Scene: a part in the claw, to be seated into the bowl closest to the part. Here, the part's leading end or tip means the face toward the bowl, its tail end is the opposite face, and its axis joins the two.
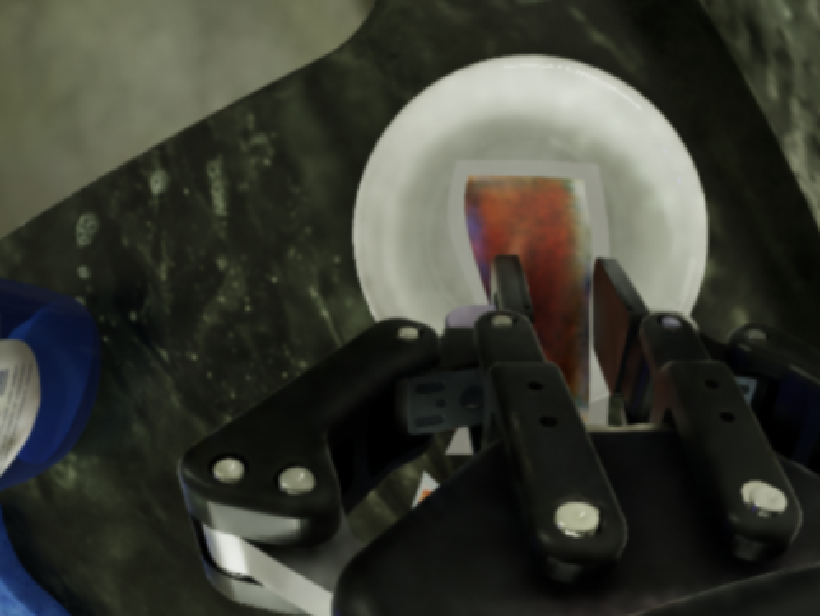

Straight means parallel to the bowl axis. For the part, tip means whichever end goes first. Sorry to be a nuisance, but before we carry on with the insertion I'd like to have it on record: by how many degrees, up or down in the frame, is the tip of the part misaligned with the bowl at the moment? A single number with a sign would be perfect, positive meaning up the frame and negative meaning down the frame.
-20°
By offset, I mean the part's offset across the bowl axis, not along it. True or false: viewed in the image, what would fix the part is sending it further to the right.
True
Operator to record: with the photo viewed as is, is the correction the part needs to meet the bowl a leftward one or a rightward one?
Rightward
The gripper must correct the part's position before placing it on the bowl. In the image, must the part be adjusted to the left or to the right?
To the right
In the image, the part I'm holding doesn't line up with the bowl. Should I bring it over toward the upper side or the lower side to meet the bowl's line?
upper
